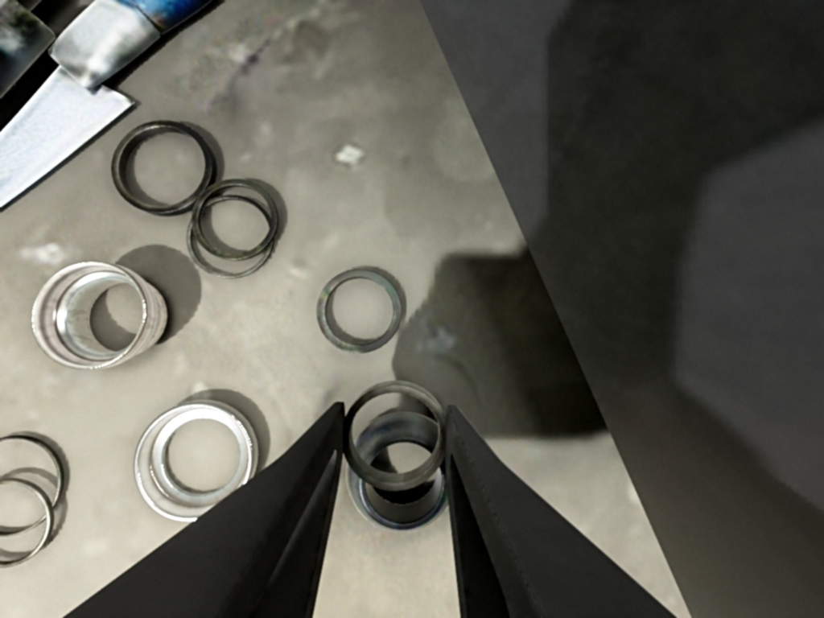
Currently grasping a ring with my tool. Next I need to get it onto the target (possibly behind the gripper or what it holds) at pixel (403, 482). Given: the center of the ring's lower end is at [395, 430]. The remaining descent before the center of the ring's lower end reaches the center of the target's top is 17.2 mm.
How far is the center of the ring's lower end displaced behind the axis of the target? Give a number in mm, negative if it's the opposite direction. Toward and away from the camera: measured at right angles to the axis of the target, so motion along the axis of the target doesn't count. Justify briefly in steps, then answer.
Leading end at [395, 430], target at [403, 482]
Gap along the axis ≈ 17.2 mm
Pushed straight on, it lands at [395, 418]
Its miss has a component of 65.2 px toward the viewer
Scale that way ≈ 2.62 px/mm
Offset = 65.2 / 2.62 = 24.9 mm
Final answer: -24.9
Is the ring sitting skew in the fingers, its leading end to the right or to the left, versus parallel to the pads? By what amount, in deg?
0 degrees
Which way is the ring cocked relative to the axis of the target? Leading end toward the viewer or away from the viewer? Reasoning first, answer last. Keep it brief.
If it were straight, the ring would be seen about 16° from end-on
It's seen about 23° from end-on
Its tail end leans 23 - 16 = 7° away from the viewer, so its leading end points toward the viewer
Final answer: toward
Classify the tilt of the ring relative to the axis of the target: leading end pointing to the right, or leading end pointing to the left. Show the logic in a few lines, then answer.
Leading end at [395, 430]
10 mm back along its center line: [394, 443]
If it were straight, that would be at [395, 440]
The difference has a component of 1.2 px to the left
At about 3.21 px/mm, that's 1.2 / 3.21 = 0.4 mm
Its tail end leans asin(0.4 / 10) = 2° that way, so its leading end points to the right
Final answer: right
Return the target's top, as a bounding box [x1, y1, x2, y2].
[356, 434, 450, 532]
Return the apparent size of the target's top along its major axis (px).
98
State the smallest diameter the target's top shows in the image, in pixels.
93
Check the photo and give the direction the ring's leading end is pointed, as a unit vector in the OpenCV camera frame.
[-0.02, -0.03, 1.00]
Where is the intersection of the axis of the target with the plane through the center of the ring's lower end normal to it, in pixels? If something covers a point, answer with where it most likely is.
[405, 505]
